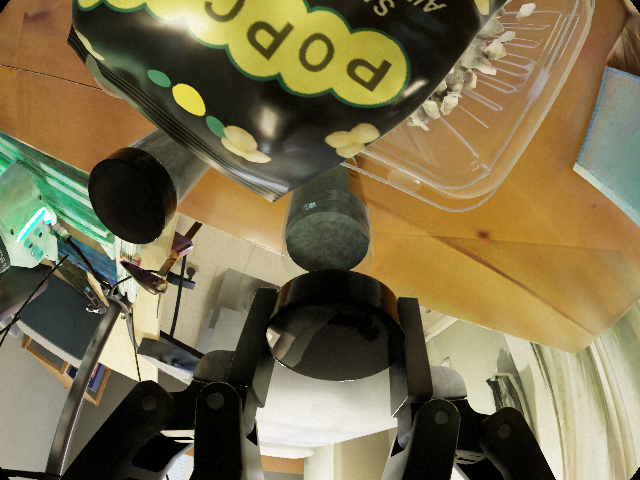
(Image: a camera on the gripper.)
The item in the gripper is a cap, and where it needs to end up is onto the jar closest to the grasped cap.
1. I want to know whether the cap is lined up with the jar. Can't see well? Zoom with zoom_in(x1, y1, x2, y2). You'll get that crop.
zoom_in(210, 140, 470, 400)
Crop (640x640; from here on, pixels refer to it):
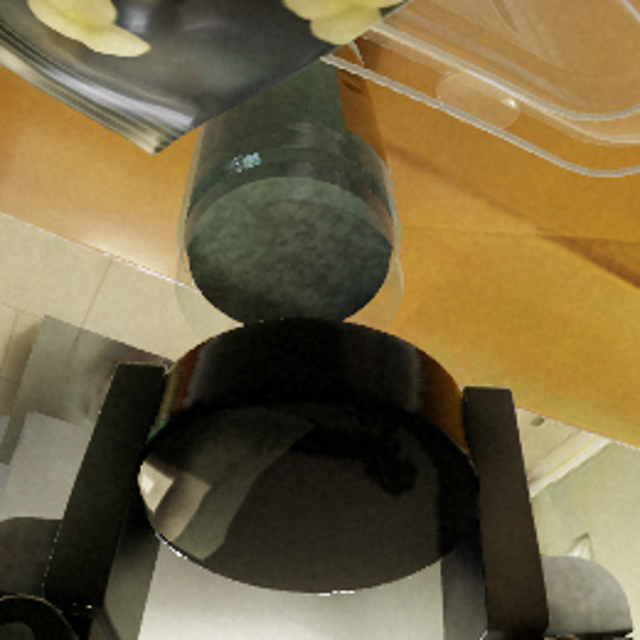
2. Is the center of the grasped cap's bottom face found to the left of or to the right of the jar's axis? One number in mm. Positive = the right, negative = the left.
2.9
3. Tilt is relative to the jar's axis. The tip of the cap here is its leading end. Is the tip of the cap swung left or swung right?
It's swung right.
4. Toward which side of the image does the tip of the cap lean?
Right
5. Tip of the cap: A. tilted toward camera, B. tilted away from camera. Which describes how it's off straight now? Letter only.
B
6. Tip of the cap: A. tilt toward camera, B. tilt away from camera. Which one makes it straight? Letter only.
A
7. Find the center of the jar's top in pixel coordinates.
(289, 262)
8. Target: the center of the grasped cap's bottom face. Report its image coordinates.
(309, 440)
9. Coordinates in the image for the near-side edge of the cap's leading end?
(311, 315)
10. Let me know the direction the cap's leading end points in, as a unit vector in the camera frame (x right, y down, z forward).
[0.09, -0.54, 0.84]
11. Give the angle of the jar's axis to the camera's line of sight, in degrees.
40.3 degrees
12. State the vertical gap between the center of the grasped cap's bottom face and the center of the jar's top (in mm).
38.3 mm
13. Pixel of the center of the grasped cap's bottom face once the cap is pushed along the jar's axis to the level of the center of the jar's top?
(304, 262)
